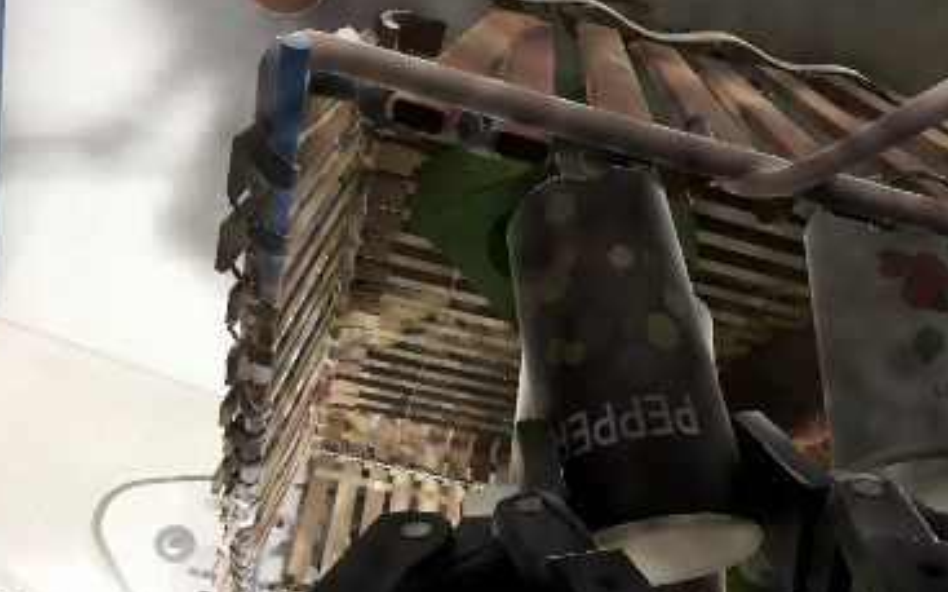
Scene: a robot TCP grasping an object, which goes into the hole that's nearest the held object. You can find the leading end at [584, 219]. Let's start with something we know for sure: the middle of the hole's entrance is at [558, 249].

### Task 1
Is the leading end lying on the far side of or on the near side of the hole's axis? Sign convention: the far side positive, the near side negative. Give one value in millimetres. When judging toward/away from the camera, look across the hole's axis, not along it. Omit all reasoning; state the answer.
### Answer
-21.7

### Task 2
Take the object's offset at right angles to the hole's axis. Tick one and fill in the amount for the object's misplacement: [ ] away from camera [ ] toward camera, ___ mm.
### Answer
Toward camera, 21.7 mm

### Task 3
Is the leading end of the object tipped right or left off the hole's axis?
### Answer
left

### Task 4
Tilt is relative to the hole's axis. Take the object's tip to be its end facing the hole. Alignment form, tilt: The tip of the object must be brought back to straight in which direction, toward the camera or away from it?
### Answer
The tip must be brought back 2.5° away from the camera.

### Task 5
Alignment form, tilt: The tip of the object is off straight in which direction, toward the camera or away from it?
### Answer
The tip is off straight by 2.5° toward the camera.

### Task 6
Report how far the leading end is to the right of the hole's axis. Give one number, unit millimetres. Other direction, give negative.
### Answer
6.7

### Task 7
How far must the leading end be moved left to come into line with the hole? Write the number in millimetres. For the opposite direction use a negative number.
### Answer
6.7
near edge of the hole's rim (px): [560, 195]
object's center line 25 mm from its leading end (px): [602, 297]
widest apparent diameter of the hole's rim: 147 px
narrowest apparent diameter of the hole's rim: 98 px
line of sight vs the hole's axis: 48.1°
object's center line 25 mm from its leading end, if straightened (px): [581, 295]
